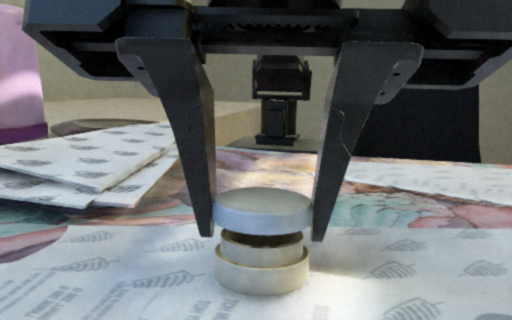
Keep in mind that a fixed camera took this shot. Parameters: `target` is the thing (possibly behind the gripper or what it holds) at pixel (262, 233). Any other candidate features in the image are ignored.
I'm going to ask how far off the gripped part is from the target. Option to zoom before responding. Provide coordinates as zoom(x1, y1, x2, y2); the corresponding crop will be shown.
zoom(170, 150, 320, 300)
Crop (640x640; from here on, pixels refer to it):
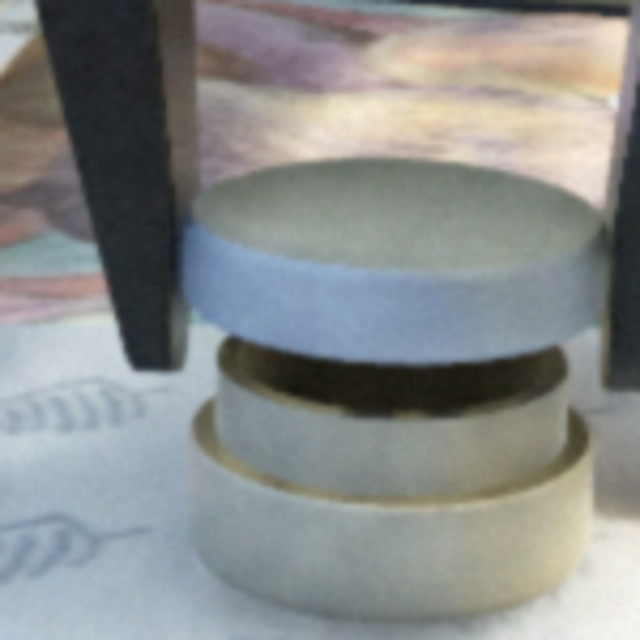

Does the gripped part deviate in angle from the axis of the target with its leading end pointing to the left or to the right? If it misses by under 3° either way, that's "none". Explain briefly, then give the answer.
Leading end at (394, 293)
10 mm back along its center line: (397, 189)
If it were straight, that would be at (396, 189)
The difference has a component of 0.4 px to the right
At about 10.81 px/mm, that's 0.4 / 10.81 = 0.0 mm
Its top leans asin(0.0 / 10) = 0° that way
=> none

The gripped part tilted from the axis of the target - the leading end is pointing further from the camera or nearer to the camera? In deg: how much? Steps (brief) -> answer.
If it were straight, the gripped part would be seen about 73° from end-on
It's seen about 72° from end-on
Its top leans 73 - 72 = 1° nearer to the camera, so its leading end points further from the camera
=> Further, 1°
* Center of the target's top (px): (392, 356)
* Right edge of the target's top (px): (569, 361)
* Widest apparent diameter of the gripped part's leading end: 423 px
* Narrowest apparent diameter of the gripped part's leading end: 131 px
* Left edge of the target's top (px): (215, 350)
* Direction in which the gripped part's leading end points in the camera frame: [-0.03, 0.98, 0.18]
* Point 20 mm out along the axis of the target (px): (398, 152)
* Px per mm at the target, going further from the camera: 3.5
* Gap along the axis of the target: 7.1 mm
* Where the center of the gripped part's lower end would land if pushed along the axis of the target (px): (391, 366)
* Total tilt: 1°
